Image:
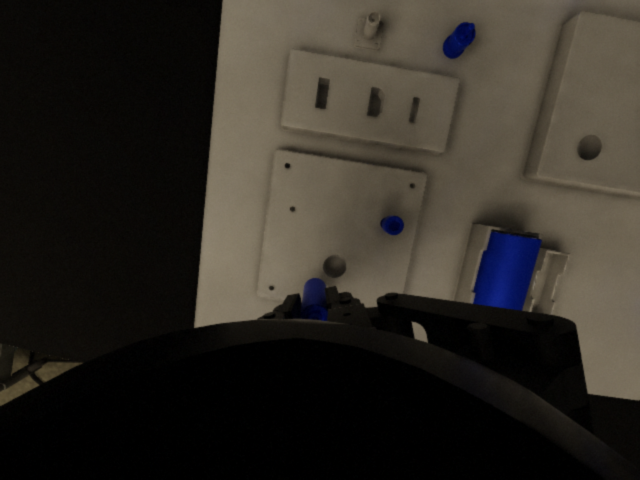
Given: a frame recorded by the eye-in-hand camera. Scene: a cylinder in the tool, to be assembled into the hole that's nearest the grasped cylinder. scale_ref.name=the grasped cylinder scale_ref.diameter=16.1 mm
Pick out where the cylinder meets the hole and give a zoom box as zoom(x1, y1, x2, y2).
zoom(270, 220, 390, 340)
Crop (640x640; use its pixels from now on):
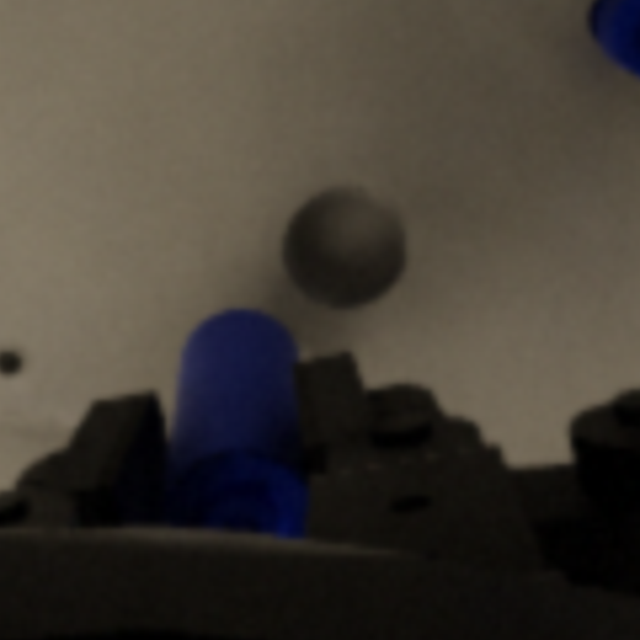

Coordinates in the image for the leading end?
[240, 366]

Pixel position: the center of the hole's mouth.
[345, 248]

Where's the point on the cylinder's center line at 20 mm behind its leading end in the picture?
[240, 421]

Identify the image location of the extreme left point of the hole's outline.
[284, 255]

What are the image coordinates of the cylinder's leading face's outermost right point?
[300, 359]

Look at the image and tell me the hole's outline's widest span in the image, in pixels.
123

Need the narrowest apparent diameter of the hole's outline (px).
118

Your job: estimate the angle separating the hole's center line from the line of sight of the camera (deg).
15

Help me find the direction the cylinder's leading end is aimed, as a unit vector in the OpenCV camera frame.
[-0.02, -0.14, 0.99]

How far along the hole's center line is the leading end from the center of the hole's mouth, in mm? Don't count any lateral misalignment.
Unclear from this far: roughly 2 to 22 mm. A closer look would help.

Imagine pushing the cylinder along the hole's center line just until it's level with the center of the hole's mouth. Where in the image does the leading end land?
[240, 337]

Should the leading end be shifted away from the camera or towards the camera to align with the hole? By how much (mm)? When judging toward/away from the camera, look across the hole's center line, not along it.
11 mm towards

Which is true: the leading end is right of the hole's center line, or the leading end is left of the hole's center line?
Left

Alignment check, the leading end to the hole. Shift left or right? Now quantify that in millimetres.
16 mm right

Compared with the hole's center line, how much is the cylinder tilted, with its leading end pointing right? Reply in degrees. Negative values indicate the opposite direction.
0

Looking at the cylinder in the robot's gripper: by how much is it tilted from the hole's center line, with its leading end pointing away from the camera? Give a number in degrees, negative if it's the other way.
1
